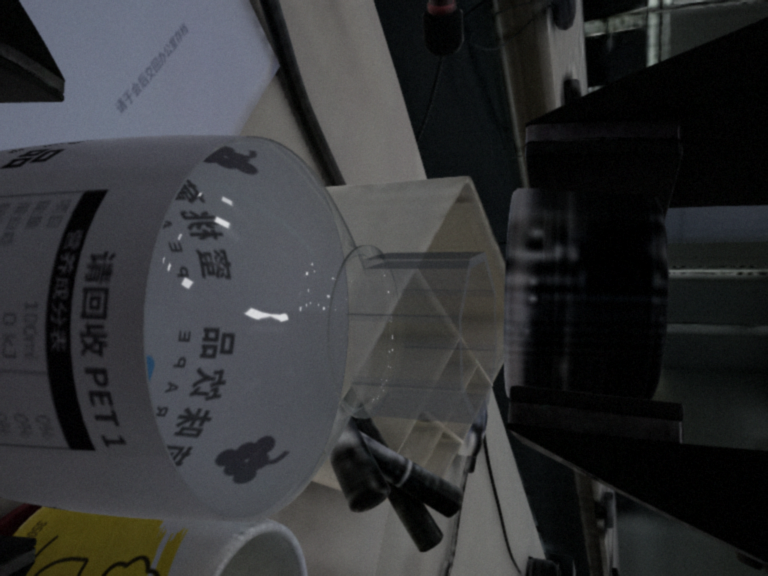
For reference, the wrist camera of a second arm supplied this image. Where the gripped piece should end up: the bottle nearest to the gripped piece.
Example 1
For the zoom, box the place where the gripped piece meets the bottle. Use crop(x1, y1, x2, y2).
crop(360, 120, 740, 500)
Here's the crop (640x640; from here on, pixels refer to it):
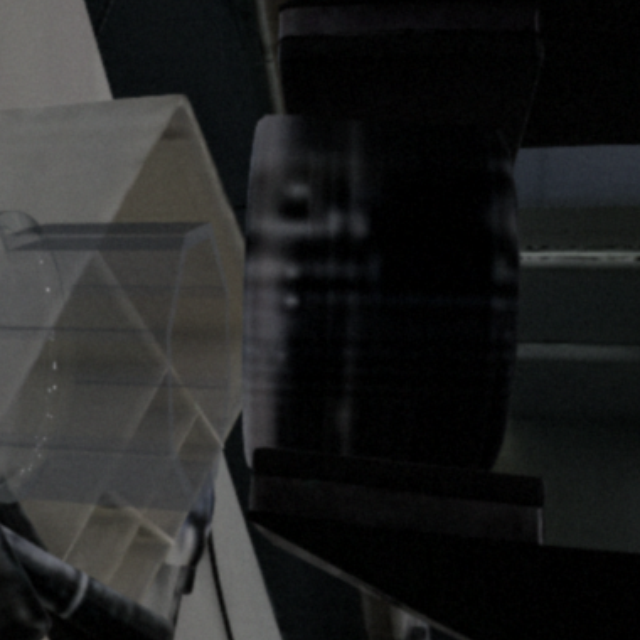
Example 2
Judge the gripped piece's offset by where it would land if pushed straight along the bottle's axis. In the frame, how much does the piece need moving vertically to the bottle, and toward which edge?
6.3 mm, toward the bottom edge
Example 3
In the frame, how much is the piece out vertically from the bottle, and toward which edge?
6.3 mm, toward the top edge
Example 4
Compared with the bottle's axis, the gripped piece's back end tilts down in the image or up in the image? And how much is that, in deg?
down, 1 degree
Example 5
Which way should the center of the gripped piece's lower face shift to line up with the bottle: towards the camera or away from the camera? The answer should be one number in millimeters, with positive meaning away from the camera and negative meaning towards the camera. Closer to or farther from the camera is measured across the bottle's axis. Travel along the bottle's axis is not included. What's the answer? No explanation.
-1.7
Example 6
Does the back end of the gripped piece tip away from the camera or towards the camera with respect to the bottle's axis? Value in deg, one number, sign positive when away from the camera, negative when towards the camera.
6
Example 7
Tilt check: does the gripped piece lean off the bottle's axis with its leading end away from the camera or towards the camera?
towards
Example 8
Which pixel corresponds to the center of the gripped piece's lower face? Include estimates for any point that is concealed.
x=256, y=293
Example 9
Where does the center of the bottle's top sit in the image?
x=202, y=362
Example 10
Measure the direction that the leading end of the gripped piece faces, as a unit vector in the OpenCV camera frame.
[-0.97, -0.03, 0.25]
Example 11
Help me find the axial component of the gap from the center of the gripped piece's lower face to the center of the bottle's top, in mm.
4.4 mm
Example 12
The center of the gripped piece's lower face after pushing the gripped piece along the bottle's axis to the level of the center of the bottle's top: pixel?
x=207, y=293
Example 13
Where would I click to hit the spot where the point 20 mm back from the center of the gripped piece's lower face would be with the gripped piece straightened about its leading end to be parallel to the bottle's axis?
x=494, y=295
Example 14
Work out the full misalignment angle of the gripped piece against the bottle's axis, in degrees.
6 degrees
